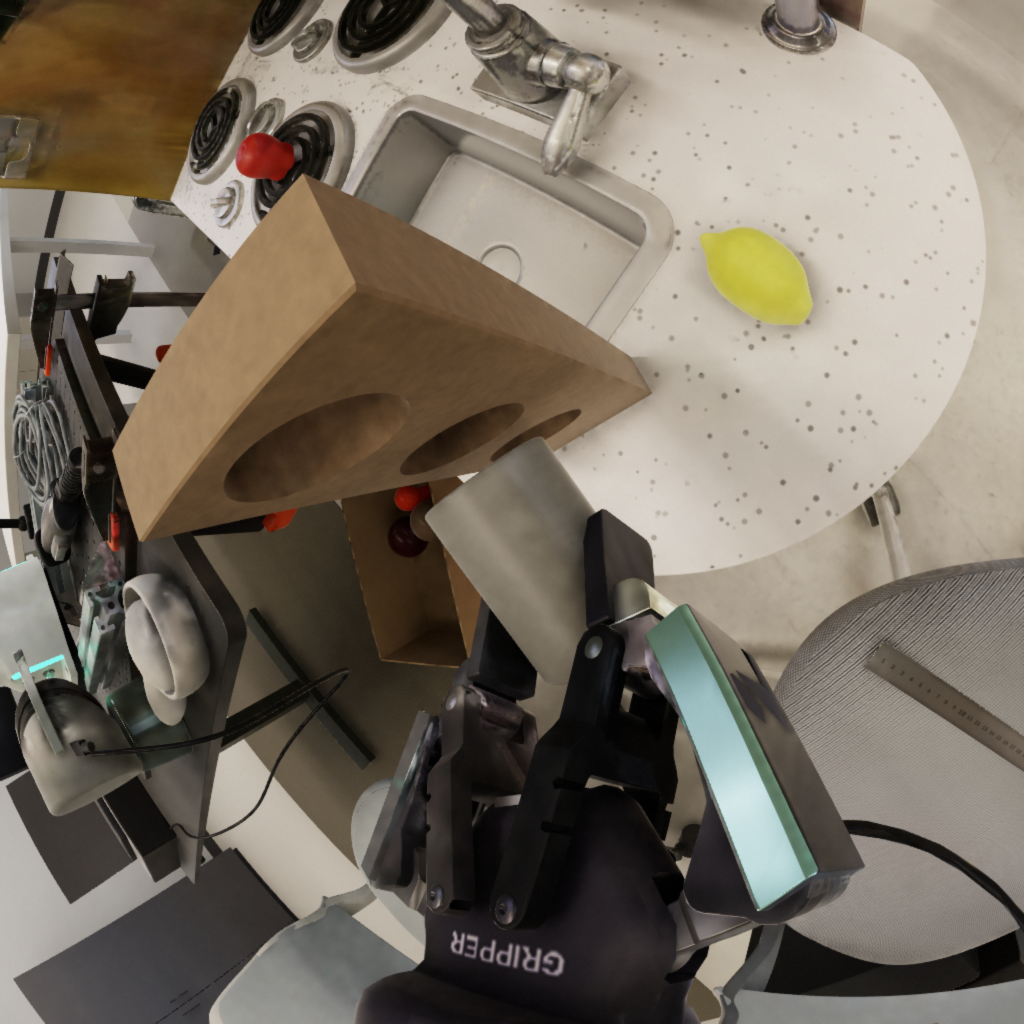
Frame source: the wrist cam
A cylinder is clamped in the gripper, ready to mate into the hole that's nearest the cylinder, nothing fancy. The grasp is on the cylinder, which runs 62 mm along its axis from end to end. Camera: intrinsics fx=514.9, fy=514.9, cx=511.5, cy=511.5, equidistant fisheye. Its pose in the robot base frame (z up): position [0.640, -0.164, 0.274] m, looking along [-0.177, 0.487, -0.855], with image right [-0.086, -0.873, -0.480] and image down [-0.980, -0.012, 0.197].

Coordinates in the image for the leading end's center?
[481, 475]
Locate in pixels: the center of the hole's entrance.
[462, 440]
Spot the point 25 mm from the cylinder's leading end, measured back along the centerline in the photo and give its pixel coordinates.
[530, 544]
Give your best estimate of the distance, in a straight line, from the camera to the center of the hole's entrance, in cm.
16.2 cm
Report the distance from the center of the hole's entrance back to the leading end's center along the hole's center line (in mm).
14 mm
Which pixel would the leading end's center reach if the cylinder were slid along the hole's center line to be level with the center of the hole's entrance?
[461, 436]
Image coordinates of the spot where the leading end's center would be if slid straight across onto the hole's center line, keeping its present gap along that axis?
[482, 478]
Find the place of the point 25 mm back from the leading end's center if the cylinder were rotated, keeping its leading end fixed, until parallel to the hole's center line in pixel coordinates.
[521, 550]
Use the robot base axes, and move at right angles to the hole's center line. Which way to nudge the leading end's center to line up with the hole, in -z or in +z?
-z
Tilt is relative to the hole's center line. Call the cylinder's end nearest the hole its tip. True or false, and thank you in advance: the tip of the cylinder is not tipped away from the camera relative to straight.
True
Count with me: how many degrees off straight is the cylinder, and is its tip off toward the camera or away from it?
4 degrees, toward the camera.
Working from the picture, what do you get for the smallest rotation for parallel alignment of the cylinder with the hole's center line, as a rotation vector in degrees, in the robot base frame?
[-3, 6, -5]
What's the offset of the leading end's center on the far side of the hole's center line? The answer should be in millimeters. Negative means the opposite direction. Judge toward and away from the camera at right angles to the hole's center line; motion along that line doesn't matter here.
-6
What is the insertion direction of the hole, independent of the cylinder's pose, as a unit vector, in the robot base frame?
[0.89, 0.45, 0.00]
